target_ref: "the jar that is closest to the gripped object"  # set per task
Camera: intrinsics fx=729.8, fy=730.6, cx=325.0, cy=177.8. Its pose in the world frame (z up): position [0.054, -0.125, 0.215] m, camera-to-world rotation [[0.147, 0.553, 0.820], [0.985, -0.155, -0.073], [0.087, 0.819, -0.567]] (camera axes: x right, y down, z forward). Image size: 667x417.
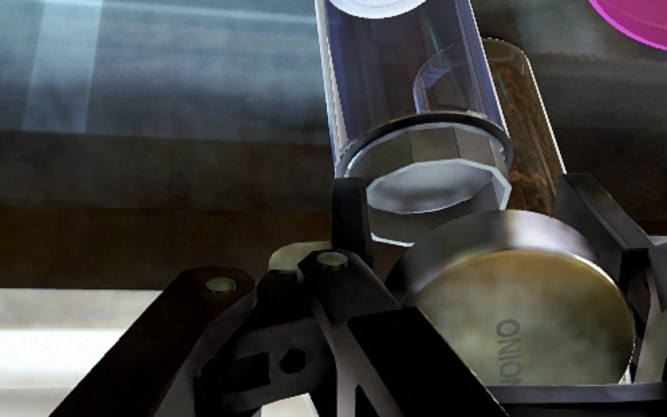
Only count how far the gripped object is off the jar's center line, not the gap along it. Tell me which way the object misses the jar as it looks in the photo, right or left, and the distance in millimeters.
Right, 7.9 millimeters
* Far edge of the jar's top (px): [440, 243]
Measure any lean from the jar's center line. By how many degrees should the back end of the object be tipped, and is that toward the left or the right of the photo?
4°, toward the left.
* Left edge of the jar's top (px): [353, 222]
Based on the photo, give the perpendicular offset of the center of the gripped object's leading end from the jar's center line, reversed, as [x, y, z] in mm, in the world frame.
[17.3, -6.2, 0.0]
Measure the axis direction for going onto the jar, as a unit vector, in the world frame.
[0.00, 0.00, -1.00]
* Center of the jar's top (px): [430, 206]
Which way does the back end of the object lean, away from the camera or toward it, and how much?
Toward the camera, 30 degrees.
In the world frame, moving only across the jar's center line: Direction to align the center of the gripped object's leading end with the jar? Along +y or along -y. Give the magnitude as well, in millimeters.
6.2 mm -y
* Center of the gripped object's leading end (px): [492, 311]
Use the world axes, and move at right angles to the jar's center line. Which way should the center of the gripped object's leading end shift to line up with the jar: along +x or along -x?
+x
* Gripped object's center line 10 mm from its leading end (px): [505, 345]
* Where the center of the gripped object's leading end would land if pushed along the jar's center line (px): [457, 160]
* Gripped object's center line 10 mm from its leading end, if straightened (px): [504, 363]
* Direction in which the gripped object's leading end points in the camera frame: [-0.02, -0.43, 0.90]
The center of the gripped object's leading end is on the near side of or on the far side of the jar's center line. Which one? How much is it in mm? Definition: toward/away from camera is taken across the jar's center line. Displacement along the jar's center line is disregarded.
16.6 mm to the near side
